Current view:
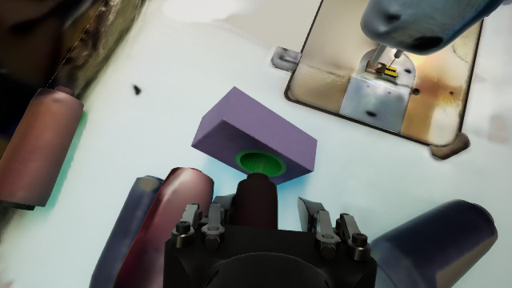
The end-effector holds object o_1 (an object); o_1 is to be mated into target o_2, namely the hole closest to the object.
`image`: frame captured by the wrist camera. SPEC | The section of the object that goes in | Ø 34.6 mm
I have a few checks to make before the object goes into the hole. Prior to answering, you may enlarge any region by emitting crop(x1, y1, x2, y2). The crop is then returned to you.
crop(210, 140, 320, 250)
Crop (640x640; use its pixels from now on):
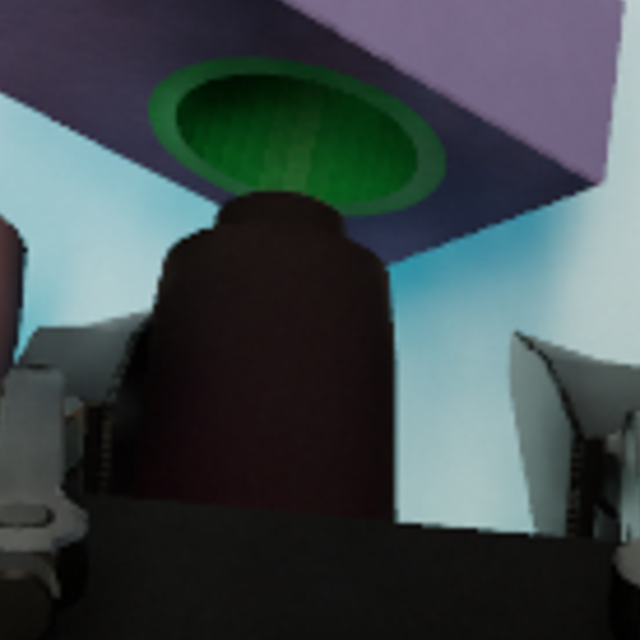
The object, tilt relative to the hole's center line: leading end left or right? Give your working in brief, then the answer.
Leading end at [280, 216]
30 mm back along its center line: [266, 419]
If it were straight, that would be at [235, 416]
The difference has a component of 30.9 px right
At about 7.49 px/mm, that's 30.9 / 7.49 = 4.1 mm
Its back end leans asin(4.1 / 30) = 8° that way, so its leading end points left
Answer: Left
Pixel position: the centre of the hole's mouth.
[295, 142]
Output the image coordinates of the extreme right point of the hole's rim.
[416, 170]
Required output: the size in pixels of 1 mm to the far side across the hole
3.3
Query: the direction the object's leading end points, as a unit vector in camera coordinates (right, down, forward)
[0.07, -0.83, 0.55]
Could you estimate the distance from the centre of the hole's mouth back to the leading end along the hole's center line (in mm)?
12.2
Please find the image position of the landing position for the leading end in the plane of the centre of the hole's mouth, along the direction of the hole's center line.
[297, 143]
